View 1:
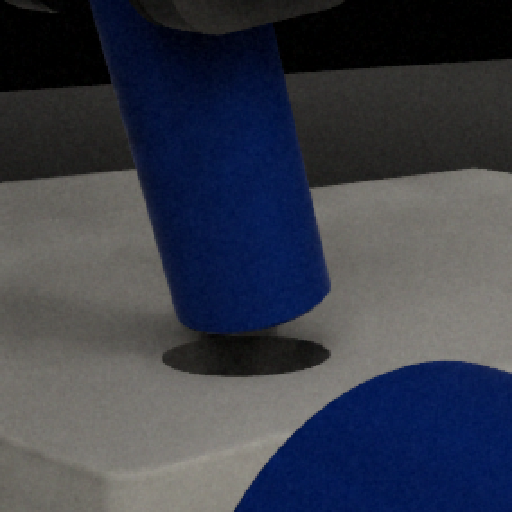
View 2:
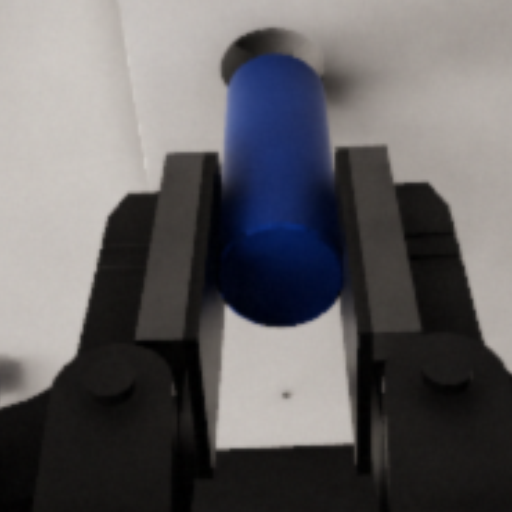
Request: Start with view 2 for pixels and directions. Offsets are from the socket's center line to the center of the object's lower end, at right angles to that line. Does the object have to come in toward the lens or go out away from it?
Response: in
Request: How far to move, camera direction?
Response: 1.5 mm toward the camera.
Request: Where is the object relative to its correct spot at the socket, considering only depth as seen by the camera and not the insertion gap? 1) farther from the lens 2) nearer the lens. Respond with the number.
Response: 1
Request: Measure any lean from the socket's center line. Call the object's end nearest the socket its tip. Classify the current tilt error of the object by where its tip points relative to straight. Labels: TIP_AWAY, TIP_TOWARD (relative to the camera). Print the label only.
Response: TIP_AWAY
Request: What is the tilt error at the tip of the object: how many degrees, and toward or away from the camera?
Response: 14° away from the camera
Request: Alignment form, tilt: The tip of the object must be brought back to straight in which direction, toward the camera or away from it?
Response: The tip must be brought back 14° toward the camera.
